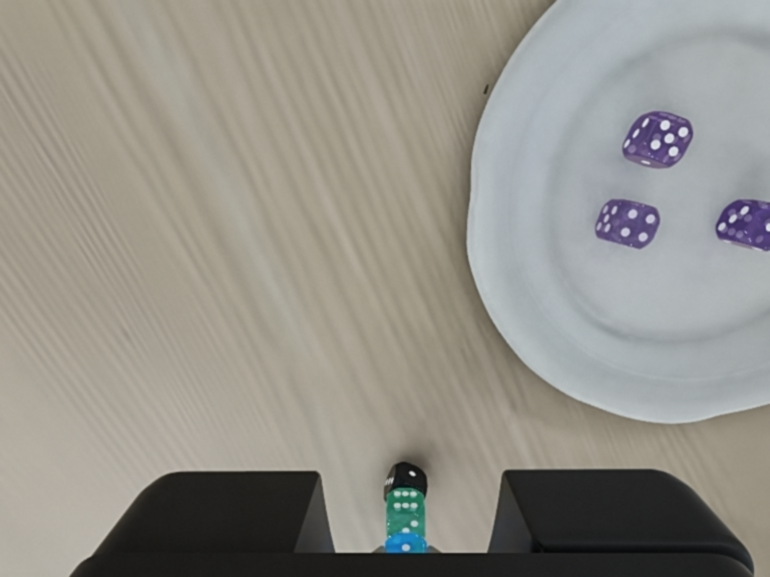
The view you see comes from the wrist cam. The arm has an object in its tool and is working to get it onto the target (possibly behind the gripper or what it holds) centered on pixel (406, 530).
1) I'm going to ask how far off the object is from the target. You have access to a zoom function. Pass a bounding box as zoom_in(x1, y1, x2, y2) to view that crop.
zoom_in(330, 467, 440, 577)
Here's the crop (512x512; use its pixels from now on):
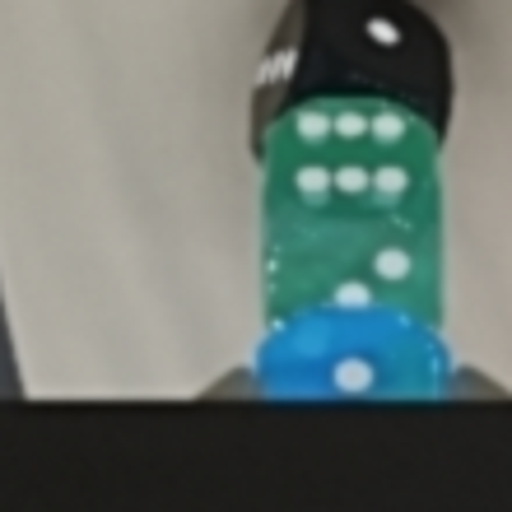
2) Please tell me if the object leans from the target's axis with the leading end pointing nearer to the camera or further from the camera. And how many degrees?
0°
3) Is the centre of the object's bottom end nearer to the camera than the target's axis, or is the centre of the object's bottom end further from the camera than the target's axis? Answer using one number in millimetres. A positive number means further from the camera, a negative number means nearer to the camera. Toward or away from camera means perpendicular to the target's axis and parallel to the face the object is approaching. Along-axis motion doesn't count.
1.8
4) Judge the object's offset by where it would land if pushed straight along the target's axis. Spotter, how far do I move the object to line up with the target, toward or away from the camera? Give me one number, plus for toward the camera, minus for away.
+1.8 mm
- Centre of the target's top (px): (354, 297)
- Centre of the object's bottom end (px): (352, 376)
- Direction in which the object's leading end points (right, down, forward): [0.03, -0.22, 0.97]
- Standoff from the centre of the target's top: 5.4 mm
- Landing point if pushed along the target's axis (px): (350, 316)
